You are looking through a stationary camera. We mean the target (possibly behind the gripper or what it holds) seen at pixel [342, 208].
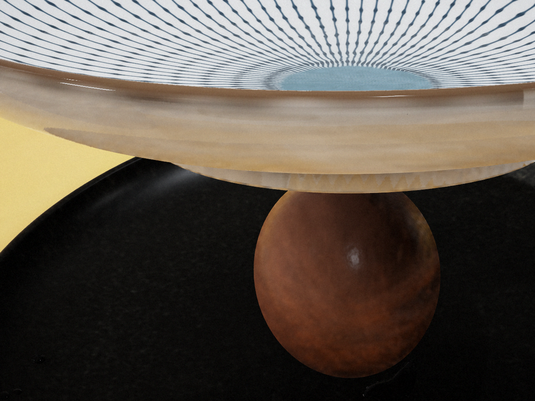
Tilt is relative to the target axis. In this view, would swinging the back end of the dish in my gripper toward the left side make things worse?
No
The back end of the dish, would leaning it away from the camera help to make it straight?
No
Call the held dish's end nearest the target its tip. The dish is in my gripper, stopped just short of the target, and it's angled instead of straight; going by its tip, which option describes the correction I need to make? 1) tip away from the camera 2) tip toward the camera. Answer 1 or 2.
1
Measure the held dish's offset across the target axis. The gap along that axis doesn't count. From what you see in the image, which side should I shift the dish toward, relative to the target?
The left
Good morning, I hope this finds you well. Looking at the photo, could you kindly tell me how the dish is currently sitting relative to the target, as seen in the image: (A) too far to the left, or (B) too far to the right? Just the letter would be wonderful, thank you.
B
